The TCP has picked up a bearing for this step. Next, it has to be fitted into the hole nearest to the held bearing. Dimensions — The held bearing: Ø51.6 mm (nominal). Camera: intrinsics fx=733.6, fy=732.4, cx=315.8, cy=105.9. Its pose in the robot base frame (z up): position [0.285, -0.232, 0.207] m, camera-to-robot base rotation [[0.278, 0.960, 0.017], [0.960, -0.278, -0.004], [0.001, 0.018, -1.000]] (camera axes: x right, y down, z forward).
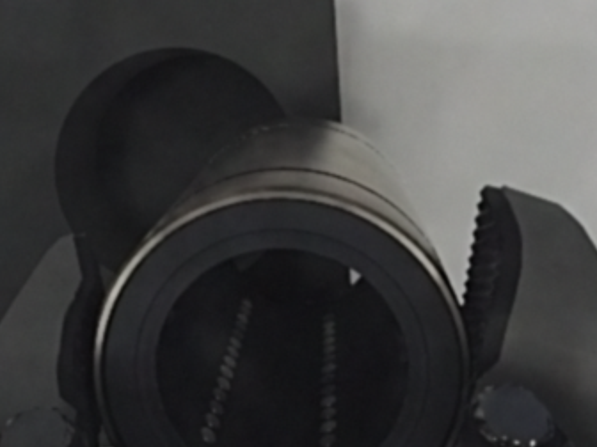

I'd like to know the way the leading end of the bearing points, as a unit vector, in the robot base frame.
[-0.09, 0.05, -0.99]
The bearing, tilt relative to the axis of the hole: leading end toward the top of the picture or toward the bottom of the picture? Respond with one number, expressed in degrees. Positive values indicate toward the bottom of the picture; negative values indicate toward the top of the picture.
-6
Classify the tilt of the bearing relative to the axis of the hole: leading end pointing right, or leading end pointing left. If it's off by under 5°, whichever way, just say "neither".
neither
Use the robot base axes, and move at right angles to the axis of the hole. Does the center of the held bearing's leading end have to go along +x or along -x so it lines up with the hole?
-x
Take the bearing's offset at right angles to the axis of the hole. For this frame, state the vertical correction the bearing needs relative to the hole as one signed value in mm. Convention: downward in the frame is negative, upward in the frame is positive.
+13.2 mm
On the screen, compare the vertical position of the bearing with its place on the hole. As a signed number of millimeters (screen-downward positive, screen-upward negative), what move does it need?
-13.2 mm
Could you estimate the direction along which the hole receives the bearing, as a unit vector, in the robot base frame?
[0.00, 0.00, -1.00]
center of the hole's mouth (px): (176, 169)
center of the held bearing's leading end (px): (301, 228)
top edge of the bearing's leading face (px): (301, 116)
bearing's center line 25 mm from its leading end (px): (296, 264)
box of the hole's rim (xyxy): [54, 47, 298, 290]
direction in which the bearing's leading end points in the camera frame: [0.02, -0.12, 0.99]
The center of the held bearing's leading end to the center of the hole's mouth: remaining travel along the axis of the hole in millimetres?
Unclear from nearly end-on: roughly 0 to 16 mm. A look from the side would settle it.
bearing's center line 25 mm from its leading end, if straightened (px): (299, 251)
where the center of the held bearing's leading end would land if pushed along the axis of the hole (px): (302, 225)
